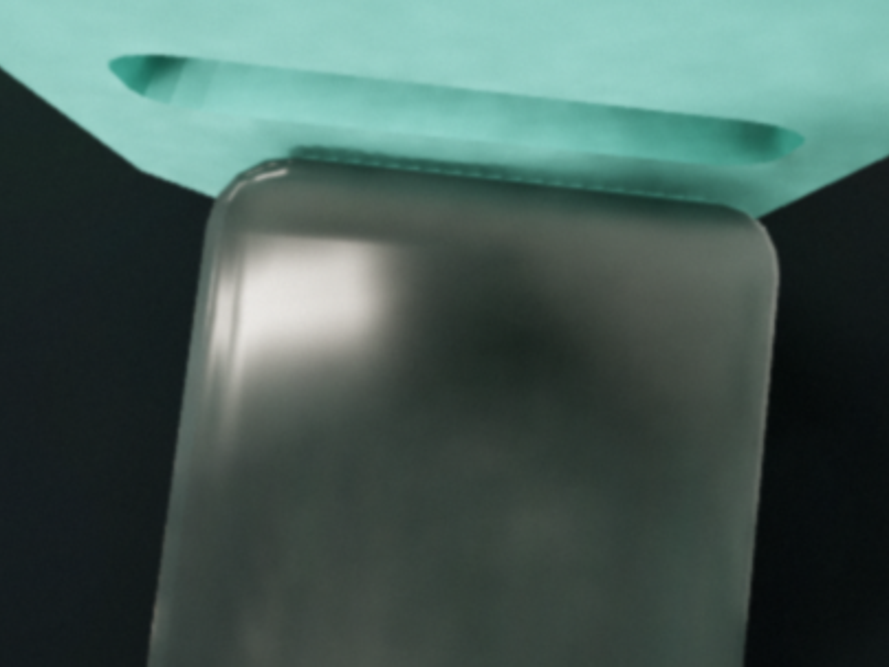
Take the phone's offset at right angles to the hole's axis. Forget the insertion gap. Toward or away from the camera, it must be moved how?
Toward the camera
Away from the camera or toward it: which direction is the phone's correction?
Toward the camera.
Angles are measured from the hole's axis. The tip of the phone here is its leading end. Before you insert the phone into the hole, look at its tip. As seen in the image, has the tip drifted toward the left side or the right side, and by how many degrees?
The right side, 4 degrees
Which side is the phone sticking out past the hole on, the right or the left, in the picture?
right
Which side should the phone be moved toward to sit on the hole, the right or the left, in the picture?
left
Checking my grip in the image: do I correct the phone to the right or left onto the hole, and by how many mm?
Left, 4.4 mm
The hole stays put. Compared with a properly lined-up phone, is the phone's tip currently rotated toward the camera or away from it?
The tip is rotated 24° toward the camera.
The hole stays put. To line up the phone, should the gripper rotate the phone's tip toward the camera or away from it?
Rotate the tip 24° away from the camera.
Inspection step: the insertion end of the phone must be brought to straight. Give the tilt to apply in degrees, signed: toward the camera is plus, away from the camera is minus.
-24°
